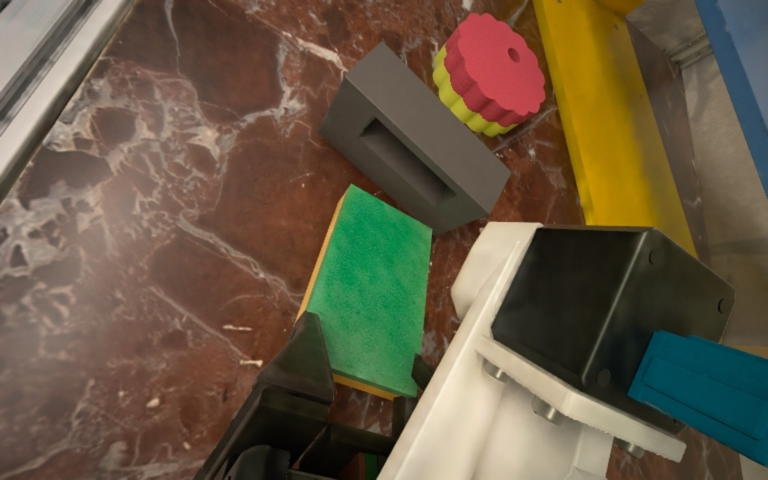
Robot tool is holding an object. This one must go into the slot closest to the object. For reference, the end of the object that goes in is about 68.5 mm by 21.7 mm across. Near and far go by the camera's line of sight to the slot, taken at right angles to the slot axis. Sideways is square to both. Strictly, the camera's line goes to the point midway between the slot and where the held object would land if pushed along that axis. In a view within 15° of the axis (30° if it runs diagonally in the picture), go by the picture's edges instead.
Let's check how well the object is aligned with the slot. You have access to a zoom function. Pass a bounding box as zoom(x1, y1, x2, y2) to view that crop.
zoom(180, 50, 550, 420)
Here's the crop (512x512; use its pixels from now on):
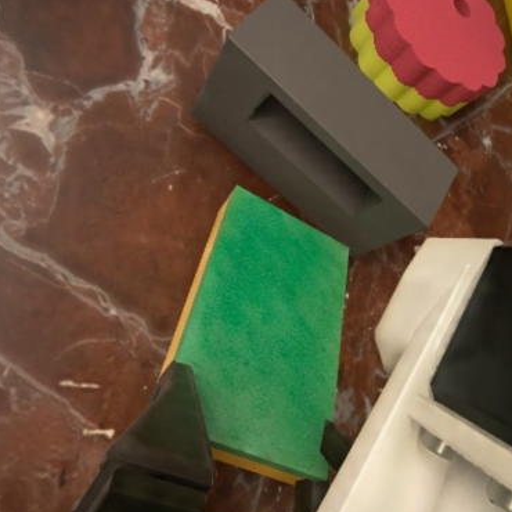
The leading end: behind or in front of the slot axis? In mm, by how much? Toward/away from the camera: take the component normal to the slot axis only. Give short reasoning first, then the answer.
Leading end at (285, 228), slot at (313, 159)
Gap along the axis ≈ 21.2 mm
Pushed straight in, it lands at (304, 200)
Its miss has a component of 38.5 px away from the viewer
Scale that way ≈ 1.18 px/mm
Offset = 38.5 / 1.18 = 32.6 mm
Answer: Behind, 32.6 mm
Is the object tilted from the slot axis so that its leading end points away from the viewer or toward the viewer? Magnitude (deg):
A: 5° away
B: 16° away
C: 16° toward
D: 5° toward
B
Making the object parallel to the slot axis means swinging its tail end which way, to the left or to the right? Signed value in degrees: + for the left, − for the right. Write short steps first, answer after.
Leading end at (285, 228)
50 mm back along its center line: (267, 307)
If it were straight, that would be at (232, 302)
The difference has a component of 30.5 px to the right
At about 2.15 px/mm, that's 30.5 / 2.15 = 14.2 mm
Its tail end leans asin(14.2 / 50) = 16° that way, so its leading end points to the left
Answer: 16
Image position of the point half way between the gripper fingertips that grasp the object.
(245, 399)
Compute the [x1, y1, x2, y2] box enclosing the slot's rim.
[245, 89, 384, 217]
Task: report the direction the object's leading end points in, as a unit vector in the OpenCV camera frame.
[0.16, -0.77, 0.62]
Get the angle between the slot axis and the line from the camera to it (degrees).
51°
